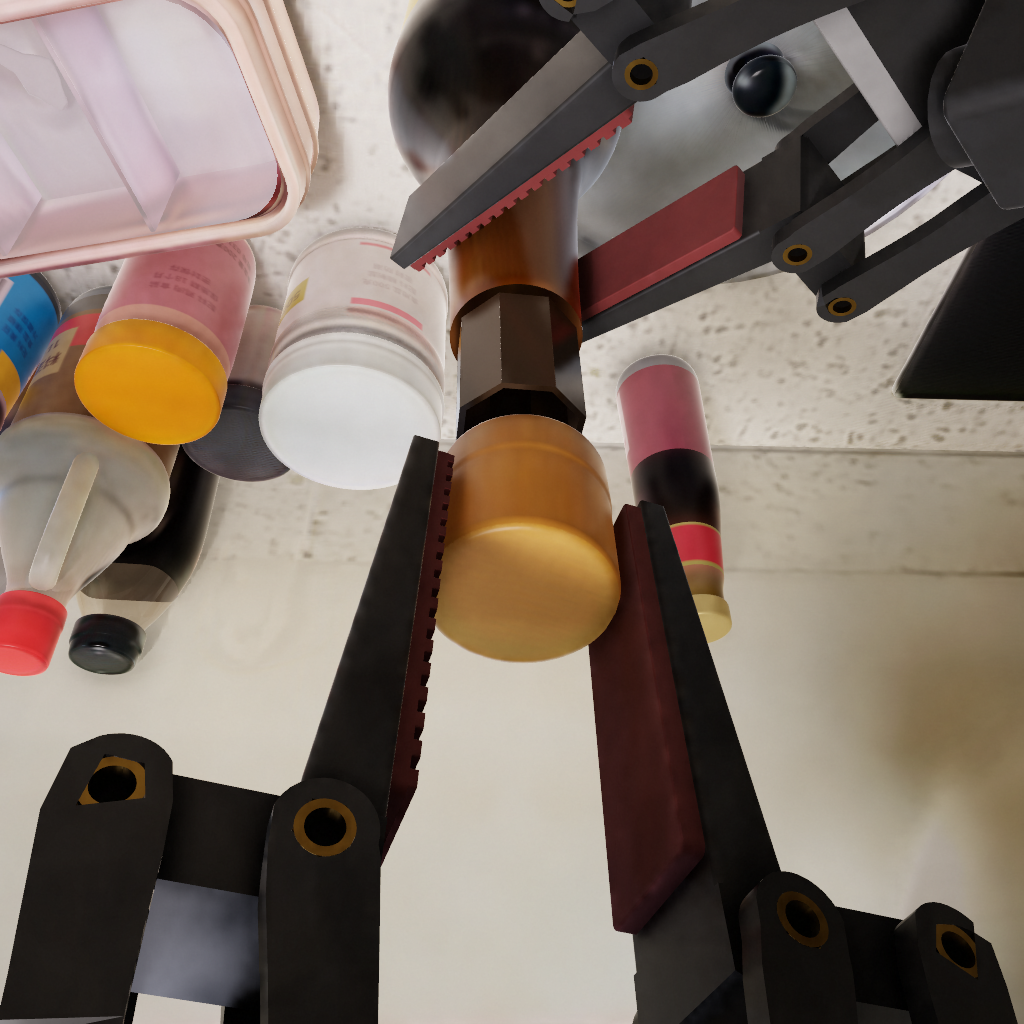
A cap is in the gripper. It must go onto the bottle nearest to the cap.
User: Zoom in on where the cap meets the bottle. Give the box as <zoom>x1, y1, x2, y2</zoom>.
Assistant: <zoom>370, 300, 780, 710</zoom>
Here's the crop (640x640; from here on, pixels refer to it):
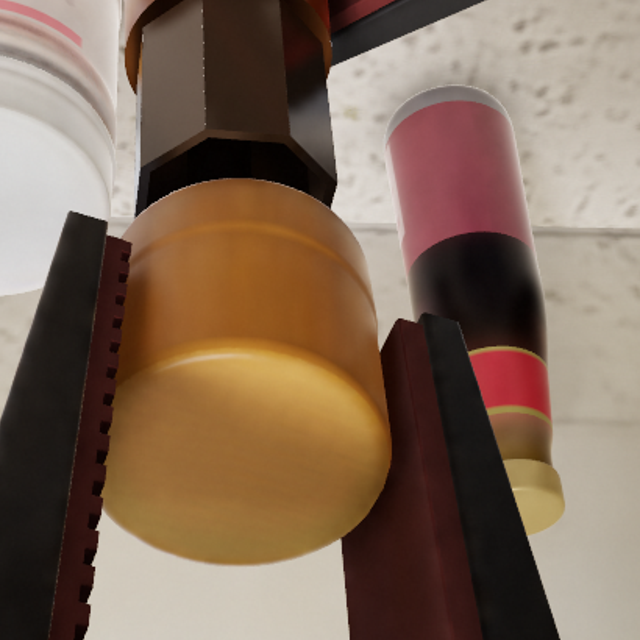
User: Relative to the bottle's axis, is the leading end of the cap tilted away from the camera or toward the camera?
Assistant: away
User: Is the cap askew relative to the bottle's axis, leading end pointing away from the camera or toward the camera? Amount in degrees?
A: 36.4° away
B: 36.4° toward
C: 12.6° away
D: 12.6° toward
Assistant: C
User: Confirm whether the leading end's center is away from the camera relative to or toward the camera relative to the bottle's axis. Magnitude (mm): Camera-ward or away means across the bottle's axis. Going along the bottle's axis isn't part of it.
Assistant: toward, 2.0 mm
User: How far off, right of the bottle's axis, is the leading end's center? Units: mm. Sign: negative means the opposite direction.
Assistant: +0.3
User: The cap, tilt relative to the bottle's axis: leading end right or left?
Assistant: right
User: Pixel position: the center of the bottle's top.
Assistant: [233, 205]
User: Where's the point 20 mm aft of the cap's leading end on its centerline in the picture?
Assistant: [236, 392]
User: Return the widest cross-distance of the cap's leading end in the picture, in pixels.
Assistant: 261 px
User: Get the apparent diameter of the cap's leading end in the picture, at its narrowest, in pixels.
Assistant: 208 px
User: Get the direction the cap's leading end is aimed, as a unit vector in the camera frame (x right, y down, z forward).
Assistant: [0.02, -0.63, 0.78]
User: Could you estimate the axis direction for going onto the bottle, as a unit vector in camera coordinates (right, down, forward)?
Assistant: [-0.02, -0.78, 0.62]
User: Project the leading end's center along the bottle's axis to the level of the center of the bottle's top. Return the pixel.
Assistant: [235, 194]
